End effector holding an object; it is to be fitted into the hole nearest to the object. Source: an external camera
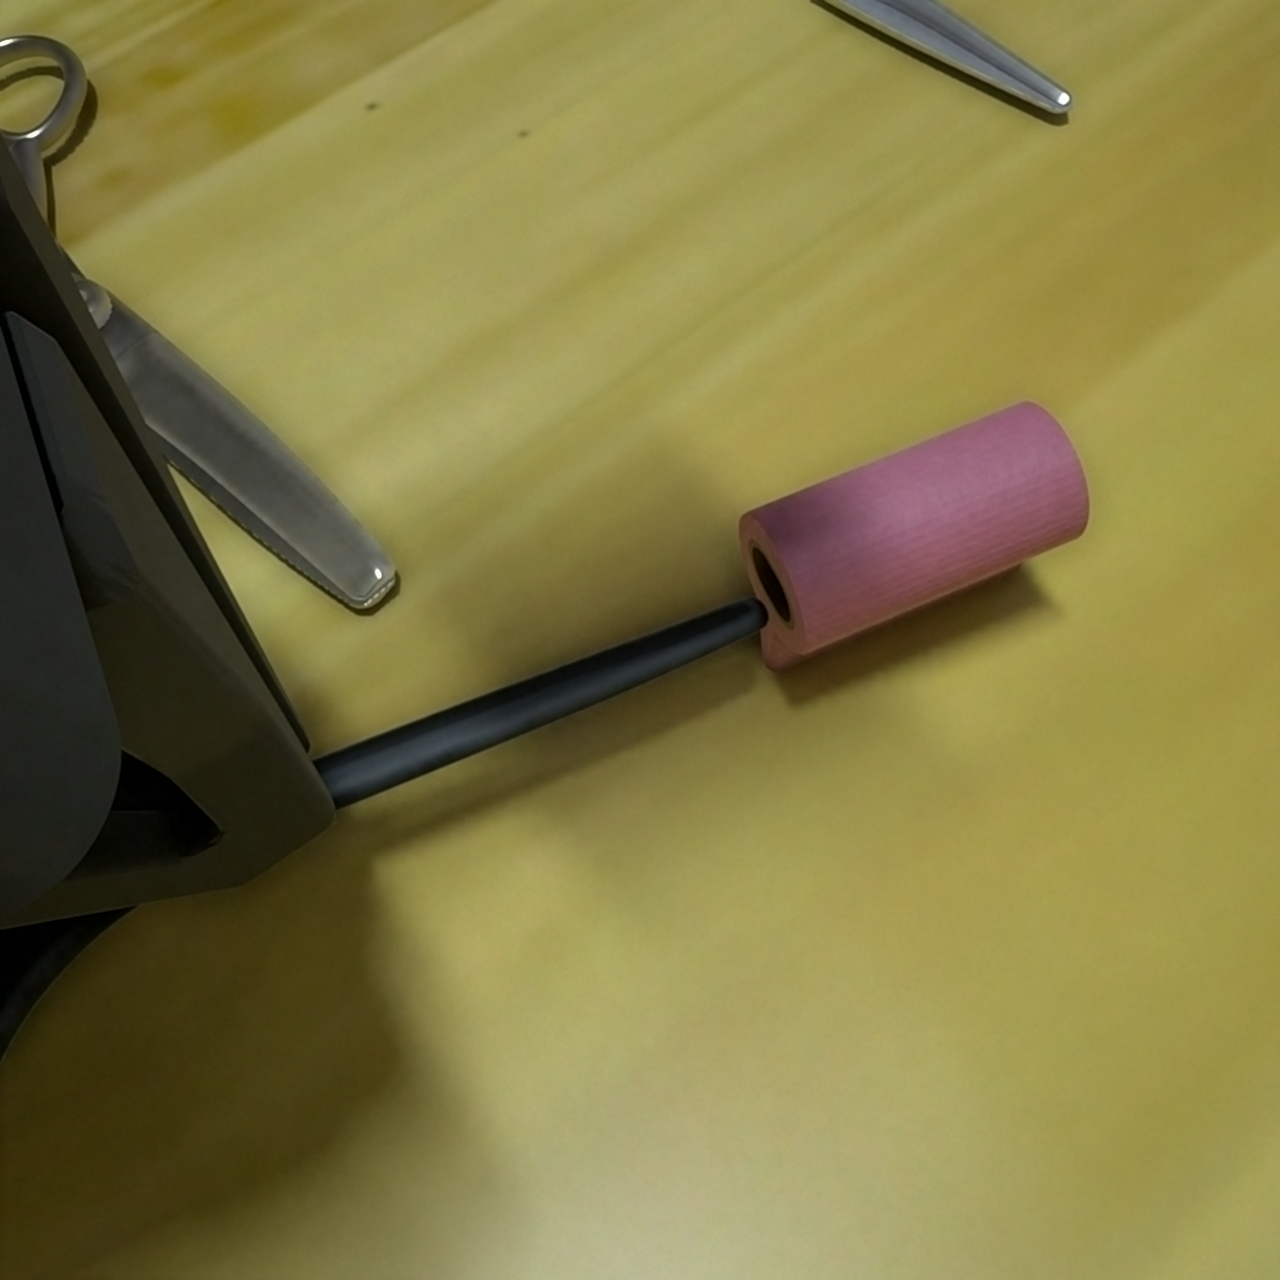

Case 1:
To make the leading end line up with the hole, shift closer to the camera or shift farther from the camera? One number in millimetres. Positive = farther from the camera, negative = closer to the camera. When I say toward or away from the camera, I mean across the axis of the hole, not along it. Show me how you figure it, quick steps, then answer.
Leading end at (766, 608), hole at (771, 584)
Gap along the axis ≈ 1.7 mm
Pushed straight in, it lands at (779, 603)
Its miss has a component of 0.3 px closer to the camera
Scale that way ≈ 2.14 px/mm
Offset = 0.3 / 2.14 = 0.1 mm
=> 0.1
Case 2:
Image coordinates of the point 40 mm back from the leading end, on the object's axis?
(444, 734)
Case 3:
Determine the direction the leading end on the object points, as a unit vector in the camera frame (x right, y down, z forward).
[0.92, -0.36, 0.16]
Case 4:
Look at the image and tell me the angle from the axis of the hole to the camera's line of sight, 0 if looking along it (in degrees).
76°
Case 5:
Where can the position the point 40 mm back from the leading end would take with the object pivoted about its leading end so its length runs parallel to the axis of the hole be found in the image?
(446, 740)
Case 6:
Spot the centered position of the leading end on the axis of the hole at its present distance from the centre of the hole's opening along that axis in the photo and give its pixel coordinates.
(758, 589)
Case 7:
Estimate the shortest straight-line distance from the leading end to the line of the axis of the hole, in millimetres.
2.4 mm
